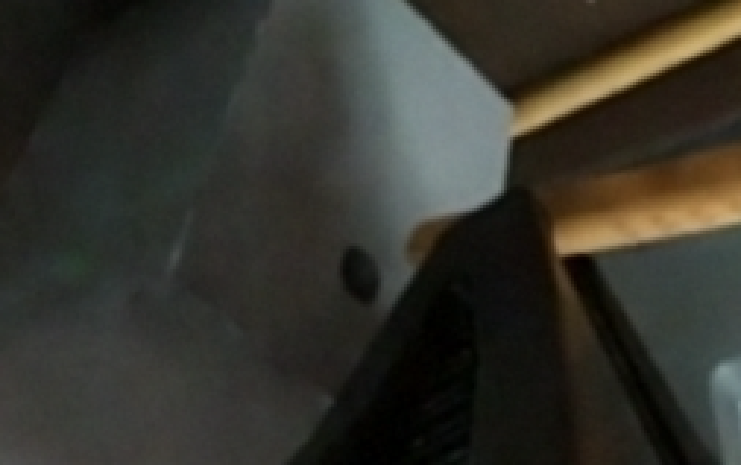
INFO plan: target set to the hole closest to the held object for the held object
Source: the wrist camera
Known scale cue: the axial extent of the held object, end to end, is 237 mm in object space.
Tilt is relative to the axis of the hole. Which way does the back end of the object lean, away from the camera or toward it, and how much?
Toward the camera, 15 degrees.
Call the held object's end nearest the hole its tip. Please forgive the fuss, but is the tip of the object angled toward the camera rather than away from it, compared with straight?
No
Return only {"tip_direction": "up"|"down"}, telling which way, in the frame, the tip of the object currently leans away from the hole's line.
{"tip_direction": "up"}
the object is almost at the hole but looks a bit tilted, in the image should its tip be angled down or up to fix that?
its tip should be angled down.
